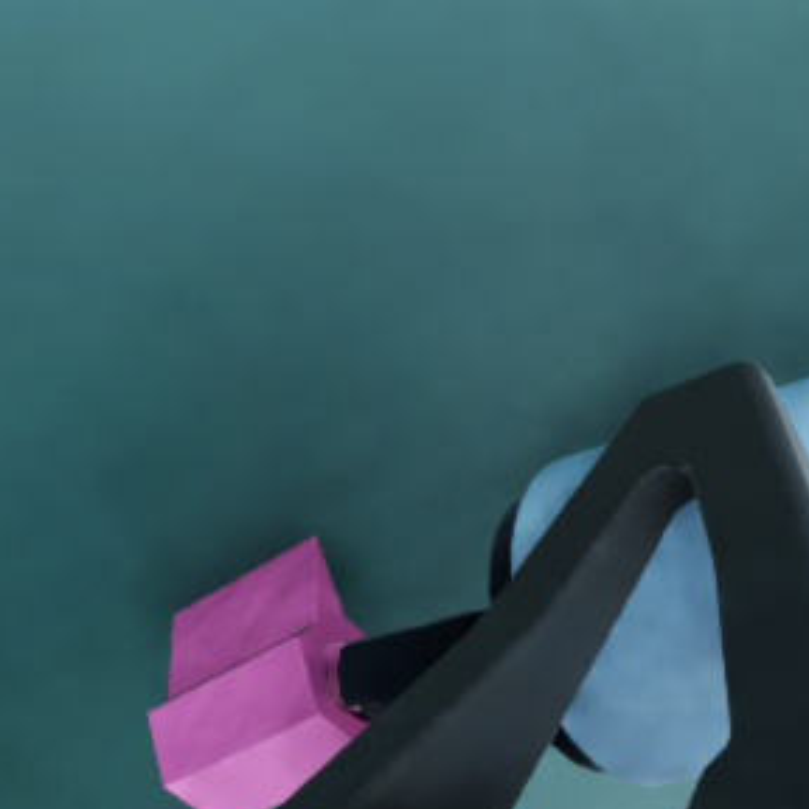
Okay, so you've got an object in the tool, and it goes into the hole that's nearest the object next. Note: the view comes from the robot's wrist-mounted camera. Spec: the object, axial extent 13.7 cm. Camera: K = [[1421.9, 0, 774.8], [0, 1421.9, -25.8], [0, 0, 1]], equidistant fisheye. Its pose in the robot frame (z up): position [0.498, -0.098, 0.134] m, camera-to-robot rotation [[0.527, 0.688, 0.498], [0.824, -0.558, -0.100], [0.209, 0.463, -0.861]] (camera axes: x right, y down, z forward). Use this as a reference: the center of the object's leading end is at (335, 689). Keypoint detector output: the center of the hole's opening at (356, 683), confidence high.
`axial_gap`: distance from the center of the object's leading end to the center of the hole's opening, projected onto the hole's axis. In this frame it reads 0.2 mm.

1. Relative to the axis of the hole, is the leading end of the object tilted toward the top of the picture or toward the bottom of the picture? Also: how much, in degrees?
up, 11 deg
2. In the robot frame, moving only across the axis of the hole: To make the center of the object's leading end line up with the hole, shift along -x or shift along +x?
+x
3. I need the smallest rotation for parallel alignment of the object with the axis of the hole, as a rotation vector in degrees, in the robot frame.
[-12, 0, 3]
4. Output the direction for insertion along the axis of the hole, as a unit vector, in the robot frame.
[0.00, -1.00, 0.00]
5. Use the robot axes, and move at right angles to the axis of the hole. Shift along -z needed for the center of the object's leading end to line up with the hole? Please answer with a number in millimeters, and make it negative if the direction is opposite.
3.3
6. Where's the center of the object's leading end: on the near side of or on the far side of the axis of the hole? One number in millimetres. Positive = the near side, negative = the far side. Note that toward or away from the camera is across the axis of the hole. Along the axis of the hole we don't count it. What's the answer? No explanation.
5.4
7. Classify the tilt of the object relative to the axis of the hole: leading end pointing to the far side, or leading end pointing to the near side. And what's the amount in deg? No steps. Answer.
far side, 6 deg
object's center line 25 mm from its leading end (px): (483, 654)
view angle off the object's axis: 48 deg
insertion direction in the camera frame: [-0.82, 0.56, 0.10]
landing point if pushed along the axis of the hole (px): (333, 689)
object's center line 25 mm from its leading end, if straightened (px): (477, 615)
